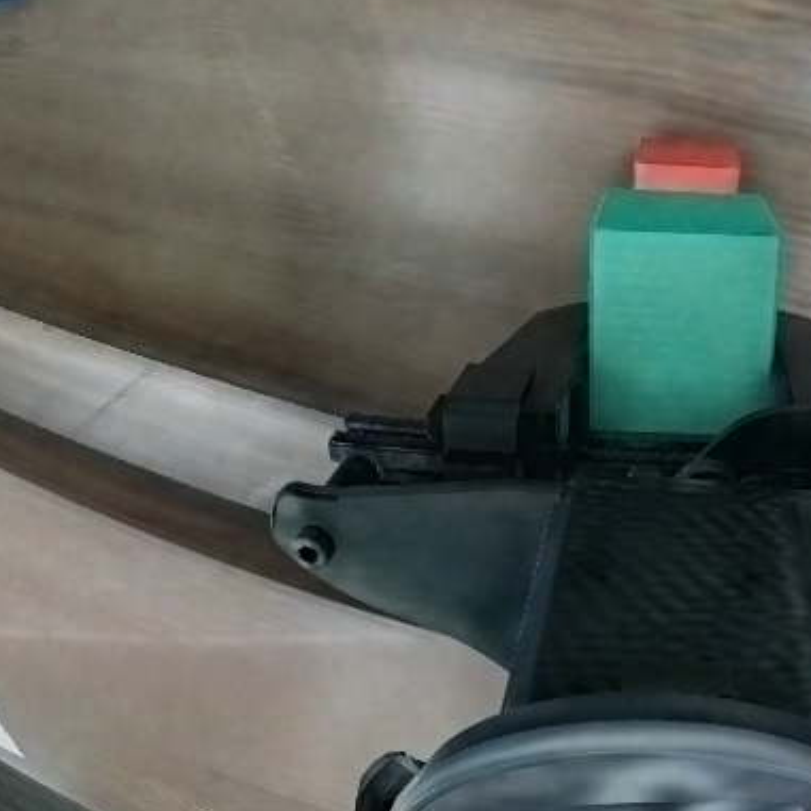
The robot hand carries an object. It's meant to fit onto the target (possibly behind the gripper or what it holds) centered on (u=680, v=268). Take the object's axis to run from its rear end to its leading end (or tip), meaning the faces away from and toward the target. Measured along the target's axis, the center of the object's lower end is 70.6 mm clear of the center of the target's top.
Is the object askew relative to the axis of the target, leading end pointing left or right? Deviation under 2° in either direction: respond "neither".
neither
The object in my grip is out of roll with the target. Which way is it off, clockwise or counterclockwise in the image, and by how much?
Counterclockwise, by 2°.
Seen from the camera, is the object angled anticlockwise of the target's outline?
Yes
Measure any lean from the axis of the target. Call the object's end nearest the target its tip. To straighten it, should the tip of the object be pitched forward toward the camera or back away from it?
The tip should be pitched forward toward the camera.
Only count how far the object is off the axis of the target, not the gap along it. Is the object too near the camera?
Yes
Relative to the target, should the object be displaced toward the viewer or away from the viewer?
Away from the viewer
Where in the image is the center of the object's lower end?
(678, 342)
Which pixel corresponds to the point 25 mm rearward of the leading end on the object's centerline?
(677, 400)
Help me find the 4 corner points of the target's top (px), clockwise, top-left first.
(632, 159), (742, 166), (723, 368), (624, 361)
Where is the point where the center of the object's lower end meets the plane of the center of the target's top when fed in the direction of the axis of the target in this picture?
(684, 224)
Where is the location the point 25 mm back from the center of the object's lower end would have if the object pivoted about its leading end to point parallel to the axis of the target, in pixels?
(674, 410)
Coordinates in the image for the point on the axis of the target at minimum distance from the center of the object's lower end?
(672, 400)
